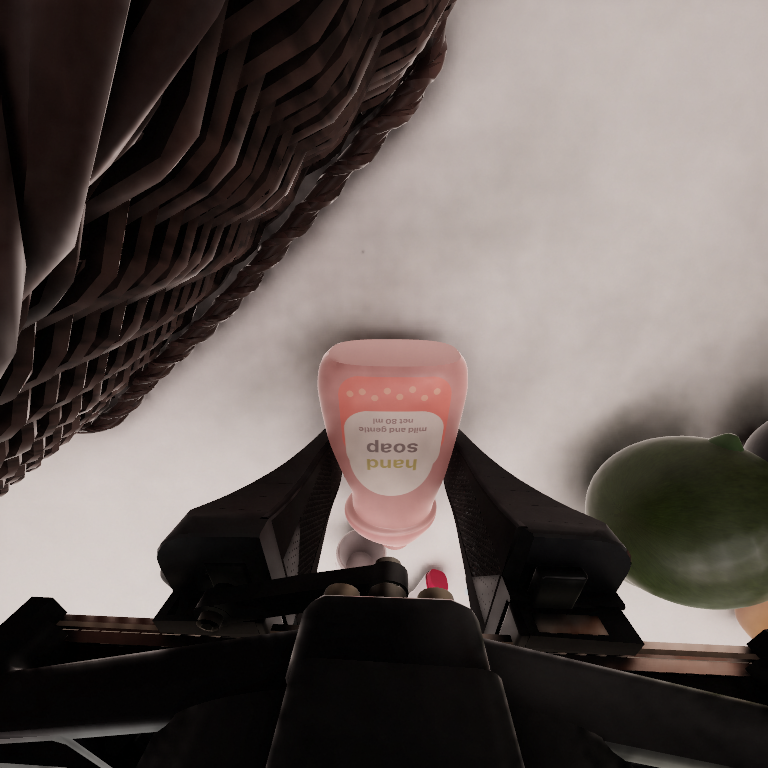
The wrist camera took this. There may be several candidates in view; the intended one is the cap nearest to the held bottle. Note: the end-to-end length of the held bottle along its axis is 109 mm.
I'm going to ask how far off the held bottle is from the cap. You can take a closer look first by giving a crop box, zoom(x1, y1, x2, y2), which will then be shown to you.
zoom(280, 370, 490, 580)
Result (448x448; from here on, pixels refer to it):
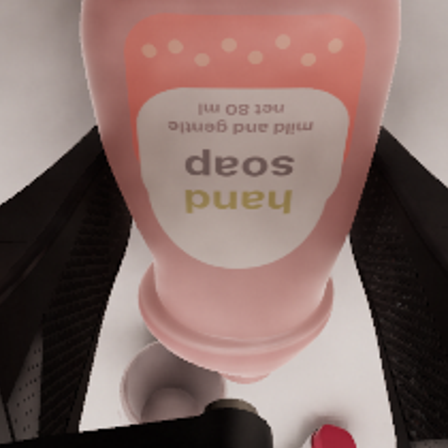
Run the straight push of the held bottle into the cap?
No. Tilt the held bottle's rear end 5° right and 9° away from the camera, pivoting on its leading end. Shift the held bottle 16.8 mm left and 5.4 mm towards the camera. Then slide it straight in.
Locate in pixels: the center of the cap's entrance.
(174, 384)
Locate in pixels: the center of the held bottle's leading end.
(244, 346)
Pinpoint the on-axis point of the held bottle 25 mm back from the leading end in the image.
(246, 285)
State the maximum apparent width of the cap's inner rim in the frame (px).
92
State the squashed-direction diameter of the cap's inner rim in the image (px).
89
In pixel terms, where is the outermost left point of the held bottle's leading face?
(208, 341)
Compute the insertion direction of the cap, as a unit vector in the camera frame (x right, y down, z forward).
[-0.11, 0.93, 0.34]
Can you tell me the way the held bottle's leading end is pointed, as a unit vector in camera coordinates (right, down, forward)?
[-0.01, 0.87, 0.48]
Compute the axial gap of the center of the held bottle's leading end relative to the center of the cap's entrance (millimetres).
11.6
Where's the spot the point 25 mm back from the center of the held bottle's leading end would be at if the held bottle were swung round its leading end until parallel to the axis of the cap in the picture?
(256, 273)
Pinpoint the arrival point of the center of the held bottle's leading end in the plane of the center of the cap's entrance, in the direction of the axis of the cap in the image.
(238, 377)
